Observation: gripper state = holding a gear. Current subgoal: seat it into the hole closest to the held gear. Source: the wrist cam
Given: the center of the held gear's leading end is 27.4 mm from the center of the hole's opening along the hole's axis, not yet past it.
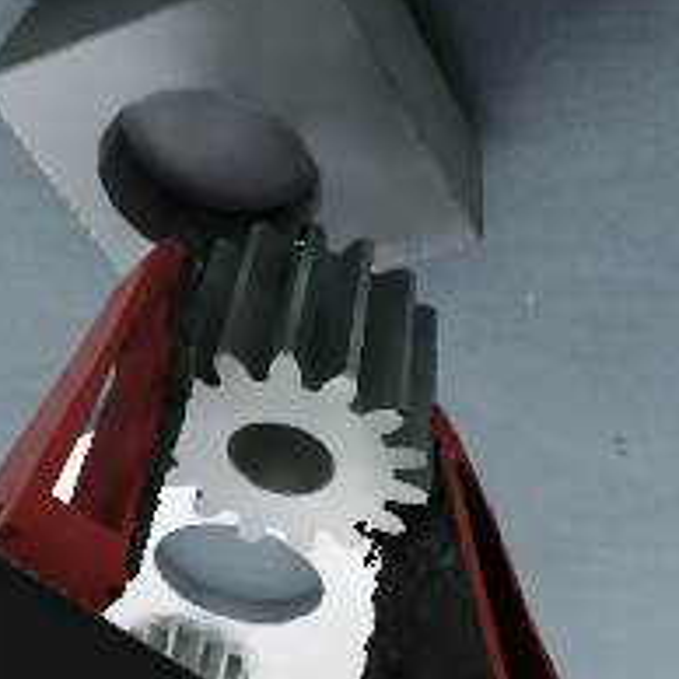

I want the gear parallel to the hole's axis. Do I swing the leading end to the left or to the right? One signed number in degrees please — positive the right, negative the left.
-1
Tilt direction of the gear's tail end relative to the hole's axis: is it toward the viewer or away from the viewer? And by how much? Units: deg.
Toward, 1°
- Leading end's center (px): x=307, y=318
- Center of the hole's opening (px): x=207, y=181
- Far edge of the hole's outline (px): x=191, y=259
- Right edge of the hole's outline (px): x=320, y=210
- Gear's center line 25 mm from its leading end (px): x=280, y=457
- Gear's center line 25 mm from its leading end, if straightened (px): x=283, y=461
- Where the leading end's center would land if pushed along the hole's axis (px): x=327, y=201
